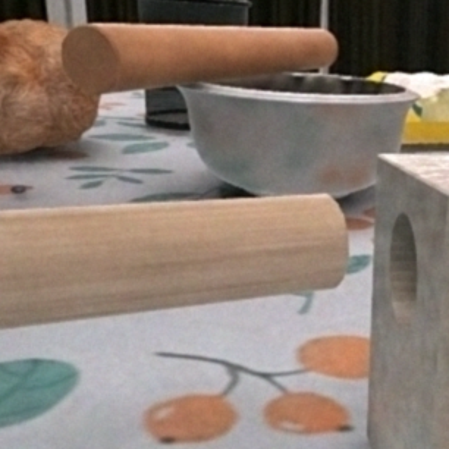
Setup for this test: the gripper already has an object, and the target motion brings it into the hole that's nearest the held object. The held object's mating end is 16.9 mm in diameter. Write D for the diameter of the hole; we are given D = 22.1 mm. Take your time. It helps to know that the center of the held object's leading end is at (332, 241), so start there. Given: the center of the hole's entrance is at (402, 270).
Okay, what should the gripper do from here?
Tilt the object's tail end 5 deg up in the image and 14 deg away from the camera, pivoting on its leading end. Move the object 5.6 mm down in the image and 3.7 mm away from the camera. Then guide it straight in.
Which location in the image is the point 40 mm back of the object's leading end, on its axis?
(84, 263)
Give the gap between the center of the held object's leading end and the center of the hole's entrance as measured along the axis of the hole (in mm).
13.8 mm
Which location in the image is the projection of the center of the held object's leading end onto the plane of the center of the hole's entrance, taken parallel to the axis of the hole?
(406, 240)
